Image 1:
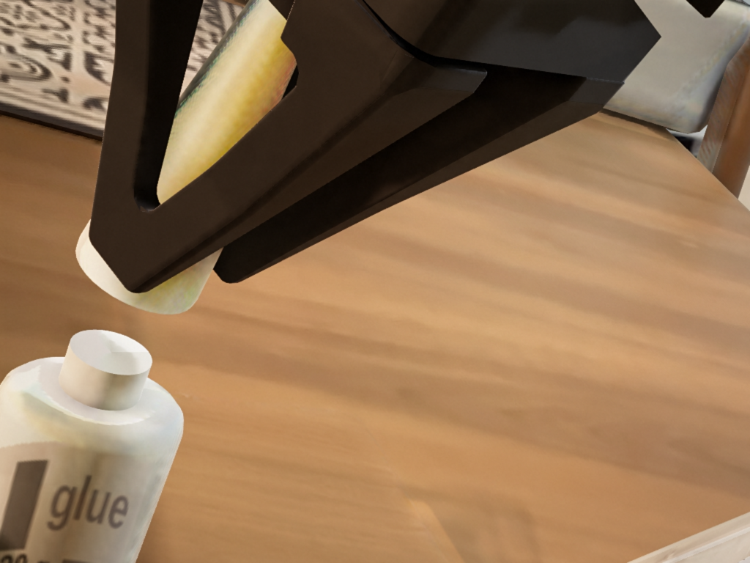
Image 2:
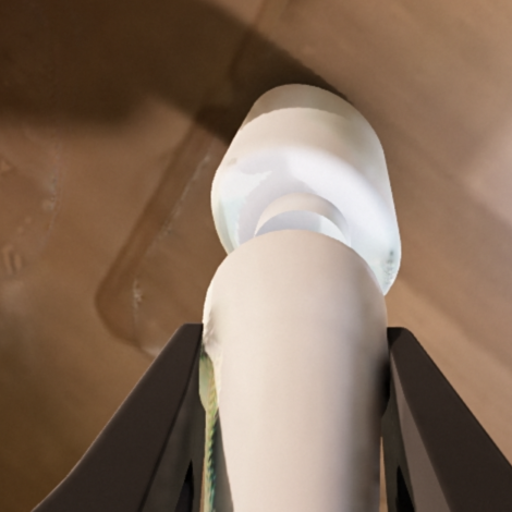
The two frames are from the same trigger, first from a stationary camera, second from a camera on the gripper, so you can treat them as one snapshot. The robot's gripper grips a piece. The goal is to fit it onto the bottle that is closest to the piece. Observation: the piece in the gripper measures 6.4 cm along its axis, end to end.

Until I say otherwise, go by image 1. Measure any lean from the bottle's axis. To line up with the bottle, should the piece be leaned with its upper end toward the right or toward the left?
Its upper end should be leaned toward the left.
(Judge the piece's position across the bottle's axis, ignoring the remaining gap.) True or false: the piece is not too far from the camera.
False
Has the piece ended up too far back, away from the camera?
Yes
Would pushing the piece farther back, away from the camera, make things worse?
Yes
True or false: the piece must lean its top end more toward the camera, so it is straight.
False
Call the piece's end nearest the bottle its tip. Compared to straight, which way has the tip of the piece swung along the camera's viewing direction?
Away from the camera
